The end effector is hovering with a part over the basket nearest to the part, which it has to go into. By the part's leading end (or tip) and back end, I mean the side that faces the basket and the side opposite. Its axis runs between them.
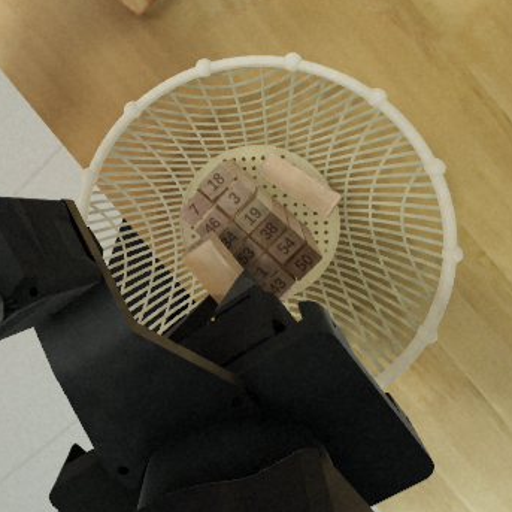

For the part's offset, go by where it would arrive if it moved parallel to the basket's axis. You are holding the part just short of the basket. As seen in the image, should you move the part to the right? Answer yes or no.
Yes

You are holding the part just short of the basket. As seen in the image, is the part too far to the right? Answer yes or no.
No

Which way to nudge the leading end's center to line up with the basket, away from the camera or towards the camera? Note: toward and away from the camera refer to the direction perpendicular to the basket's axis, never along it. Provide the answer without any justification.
towards

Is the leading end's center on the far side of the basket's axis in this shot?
yes

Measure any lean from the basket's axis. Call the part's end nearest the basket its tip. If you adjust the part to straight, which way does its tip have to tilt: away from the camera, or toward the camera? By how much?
Away from the camera, 3.8 degrees

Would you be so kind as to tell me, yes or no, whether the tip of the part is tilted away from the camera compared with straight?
No

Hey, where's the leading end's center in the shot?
[230, 279]

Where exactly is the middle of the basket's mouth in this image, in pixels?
[252, 253]

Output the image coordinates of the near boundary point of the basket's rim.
[299, 66]

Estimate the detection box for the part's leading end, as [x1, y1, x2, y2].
[184, 229, 274, 325]

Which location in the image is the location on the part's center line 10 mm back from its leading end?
[229, 287]

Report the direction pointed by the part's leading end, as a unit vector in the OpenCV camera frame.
[0.02, -0.21, 0.98]

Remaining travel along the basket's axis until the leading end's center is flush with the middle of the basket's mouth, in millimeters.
Can't tell exactly at this size: roughly 1 to 22 mm. A closer look would settle it.

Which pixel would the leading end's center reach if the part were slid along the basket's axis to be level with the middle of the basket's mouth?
[232, 274]

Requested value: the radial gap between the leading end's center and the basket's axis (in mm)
20

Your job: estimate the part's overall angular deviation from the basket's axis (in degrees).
7.7
